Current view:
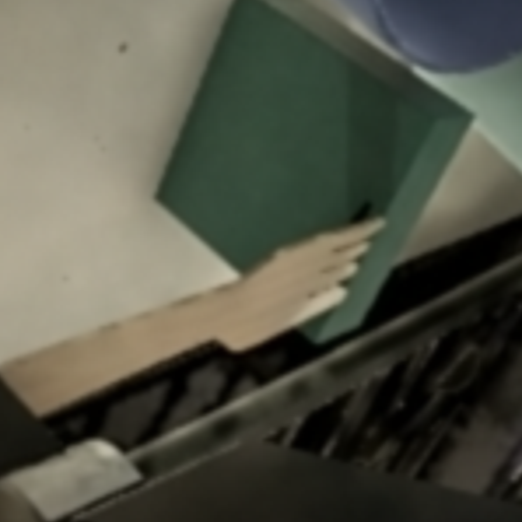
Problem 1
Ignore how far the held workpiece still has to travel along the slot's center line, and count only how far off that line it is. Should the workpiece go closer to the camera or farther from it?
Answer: Farther

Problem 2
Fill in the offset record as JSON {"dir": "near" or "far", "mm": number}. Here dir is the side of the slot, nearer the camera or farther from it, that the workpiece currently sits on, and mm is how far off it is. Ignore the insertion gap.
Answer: {"dir": "near", "mm": 5}

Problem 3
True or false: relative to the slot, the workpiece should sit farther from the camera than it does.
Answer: True

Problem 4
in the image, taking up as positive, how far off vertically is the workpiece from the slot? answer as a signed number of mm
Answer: -4 mm

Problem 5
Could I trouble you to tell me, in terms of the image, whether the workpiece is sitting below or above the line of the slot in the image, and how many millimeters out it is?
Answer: Below, 4 mm

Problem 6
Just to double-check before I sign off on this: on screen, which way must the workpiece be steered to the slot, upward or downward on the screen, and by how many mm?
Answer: Upward, 4 mm

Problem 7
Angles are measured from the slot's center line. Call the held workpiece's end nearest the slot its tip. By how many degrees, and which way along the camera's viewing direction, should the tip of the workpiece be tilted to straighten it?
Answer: 2.1° toward the camera

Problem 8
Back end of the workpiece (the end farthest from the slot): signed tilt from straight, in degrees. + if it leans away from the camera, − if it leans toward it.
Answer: -2.1°

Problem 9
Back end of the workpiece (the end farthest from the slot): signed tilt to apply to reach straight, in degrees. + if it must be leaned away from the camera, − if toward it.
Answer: 2.1°

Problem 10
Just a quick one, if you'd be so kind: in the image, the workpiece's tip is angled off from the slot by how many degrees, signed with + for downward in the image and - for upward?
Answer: -1.9°
